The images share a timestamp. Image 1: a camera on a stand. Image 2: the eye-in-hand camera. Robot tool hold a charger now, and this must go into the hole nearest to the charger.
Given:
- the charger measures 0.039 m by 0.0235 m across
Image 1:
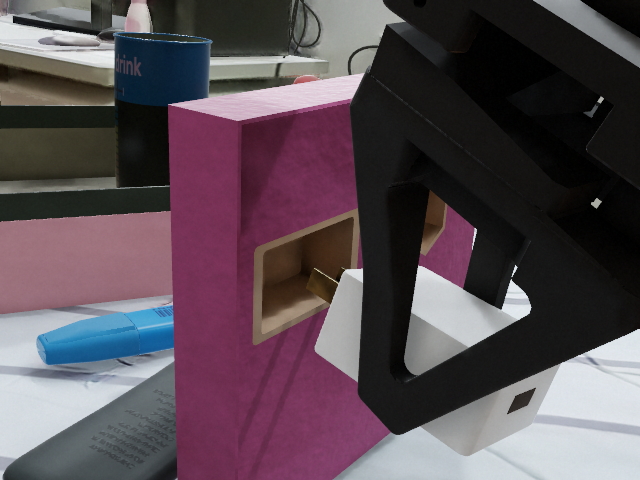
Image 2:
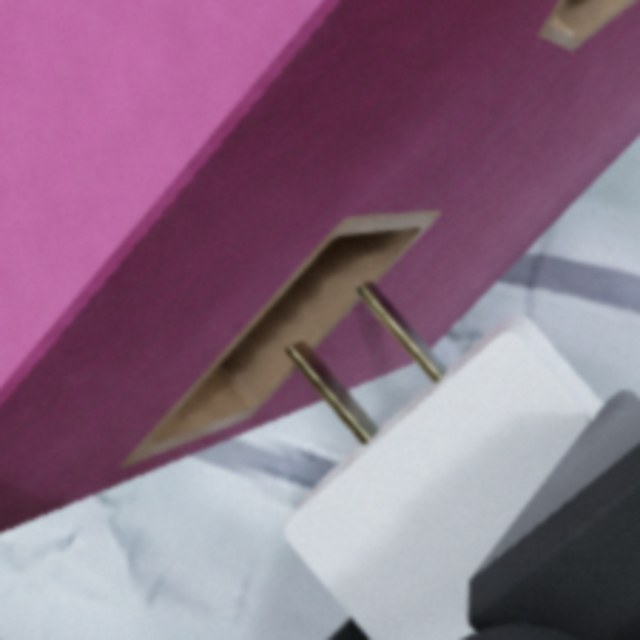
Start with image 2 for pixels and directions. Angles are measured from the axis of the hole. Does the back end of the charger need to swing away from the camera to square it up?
No

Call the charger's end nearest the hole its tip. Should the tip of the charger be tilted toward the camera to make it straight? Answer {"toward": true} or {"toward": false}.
{"toward": false}

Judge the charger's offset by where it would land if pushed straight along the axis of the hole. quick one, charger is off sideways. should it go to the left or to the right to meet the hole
to the left

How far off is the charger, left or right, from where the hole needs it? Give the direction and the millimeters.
5.2 mm right

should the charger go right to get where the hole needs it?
no
